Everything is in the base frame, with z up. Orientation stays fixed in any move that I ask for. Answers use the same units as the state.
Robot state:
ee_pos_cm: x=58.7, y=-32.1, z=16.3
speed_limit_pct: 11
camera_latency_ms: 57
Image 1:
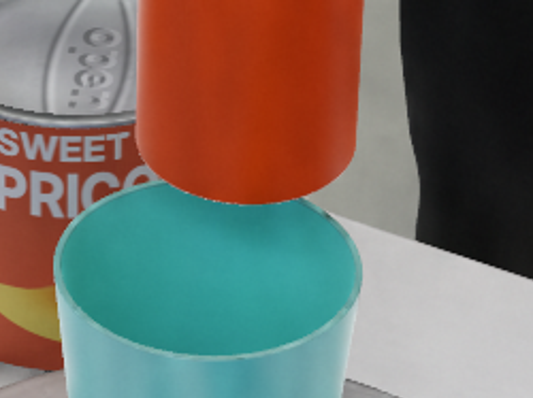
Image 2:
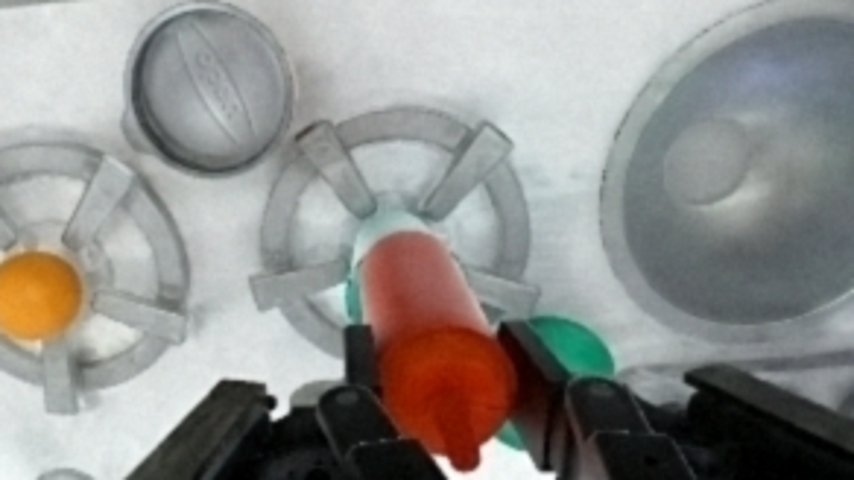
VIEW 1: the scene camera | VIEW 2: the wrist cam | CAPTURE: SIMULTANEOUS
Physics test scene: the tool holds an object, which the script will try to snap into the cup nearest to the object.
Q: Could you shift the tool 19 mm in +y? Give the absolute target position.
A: x=58.7, y=-30.2, z=16.3
